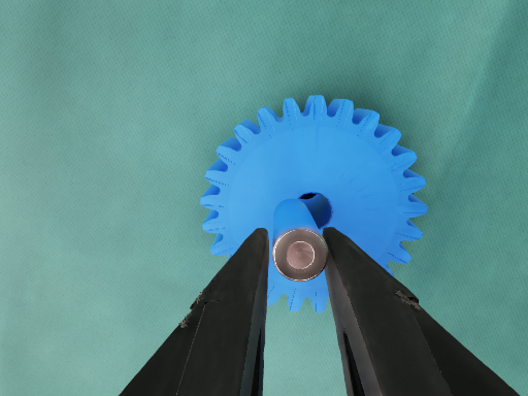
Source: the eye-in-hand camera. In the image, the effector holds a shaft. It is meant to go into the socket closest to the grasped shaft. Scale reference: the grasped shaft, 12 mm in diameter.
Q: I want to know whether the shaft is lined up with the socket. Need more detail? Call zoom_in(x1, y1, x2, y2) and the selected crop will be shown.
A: zoom_in(240, 180, 370, 310)
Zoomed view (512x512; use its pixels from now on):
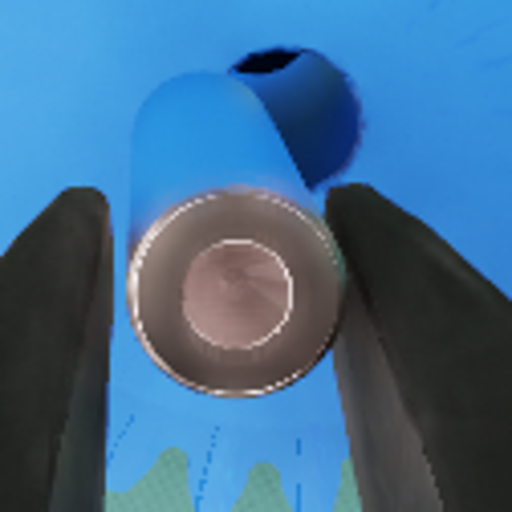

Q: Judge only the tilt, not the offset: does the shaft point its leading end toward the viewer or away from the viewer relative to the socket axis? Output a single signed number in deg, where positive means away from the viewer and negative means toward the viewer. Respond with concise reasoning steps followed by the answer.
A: Leading end at [201, 139]
50 mm back along its center line: [237, 294]
If it were straight, that would be at [223, 403]
The difference has a component of 102.0 px toward the viewer
At about 17.13 px/mm, that's 102.0 / 17.13 = 6.0 mm
Its back end leans asin(6.0 / 50) = 7° that way, so its leading end points away from the viewer
Final answer: 7

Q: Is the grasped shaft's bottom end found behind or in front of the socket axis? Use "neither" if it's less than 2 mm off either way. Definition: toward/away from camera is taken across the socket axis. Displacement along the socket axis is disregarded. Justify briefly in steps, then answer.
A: Leading end at [201, 139], socket at [284, 124]
Gap along the axis ≈ 9.3 mm
Pushed straight in, it lands at [199, 110]
Its miss has a component of 27.8 px toward the viewer
Scale that way ≈ 10.58 px/mm
Offset = 27.8 / 10.58 = 2.6 mm
Final answer: In front

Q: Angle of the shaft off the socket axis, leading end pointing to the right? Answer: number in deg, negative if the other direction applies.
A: -2

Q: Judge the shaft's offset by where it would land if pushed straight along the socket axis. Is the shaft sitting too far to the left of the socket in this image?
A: Yes

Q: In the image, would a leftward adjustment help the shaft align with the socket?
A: No
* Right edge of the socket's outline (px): [359, 111]
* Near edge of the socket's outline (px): [272, 52]
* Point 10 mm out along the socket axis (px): [293, 156]
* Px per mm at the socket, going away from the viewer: 10.6
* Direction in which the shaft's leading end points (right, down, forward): [0.03, -0.12, 0.99]
